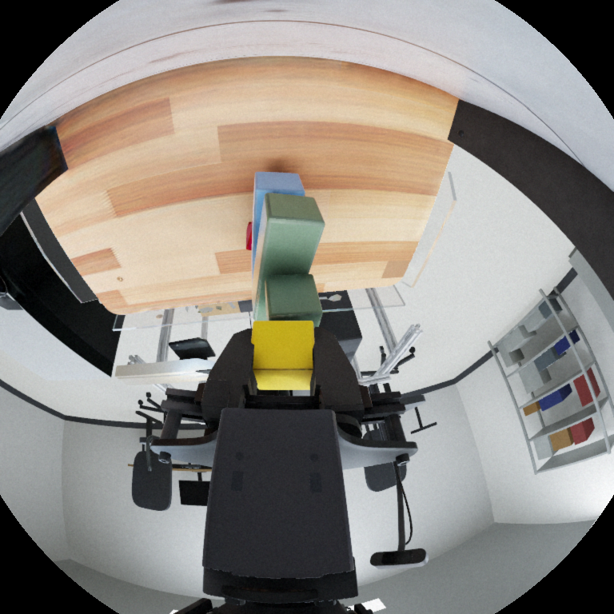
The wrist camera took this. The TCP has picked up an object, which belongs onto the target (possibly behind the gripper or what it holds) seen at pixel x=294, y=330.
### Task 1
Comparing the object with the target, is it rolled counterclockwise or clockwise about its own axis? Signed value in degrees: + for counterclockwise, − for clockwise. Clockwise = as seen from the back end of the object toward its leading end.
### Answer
4.9
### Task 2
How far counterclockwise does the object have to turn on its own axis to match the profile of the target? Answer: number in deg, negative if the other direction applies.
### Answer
-4.9
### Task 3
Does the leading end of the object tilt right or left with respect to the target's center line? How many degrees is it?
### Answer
right, 7.9°
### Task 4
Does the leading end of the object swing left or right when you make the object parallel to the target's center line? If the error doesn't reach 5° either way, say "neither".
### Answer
left
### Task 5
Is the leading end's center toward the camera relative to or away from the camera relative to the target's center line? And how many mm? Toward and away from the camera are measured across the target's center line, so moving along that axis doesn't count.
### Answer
toward, 3.7 mm
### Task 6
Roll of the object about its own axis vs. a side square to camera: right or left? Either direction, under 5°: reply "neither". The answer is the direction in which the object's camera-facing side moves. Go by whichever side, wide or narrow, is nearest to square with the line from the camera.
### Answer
neither
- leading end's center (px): (284, 335)
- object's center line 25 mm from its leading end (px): (283, 378)
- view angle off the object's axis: 59.1°
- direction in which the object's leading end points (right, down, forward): [-0.03, -0.79, 0.61]
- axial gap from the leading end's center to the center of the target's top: 4.5 mm
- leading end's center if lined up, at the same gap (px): (295, 336)
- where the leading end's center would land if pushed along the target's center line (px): (283, 328)
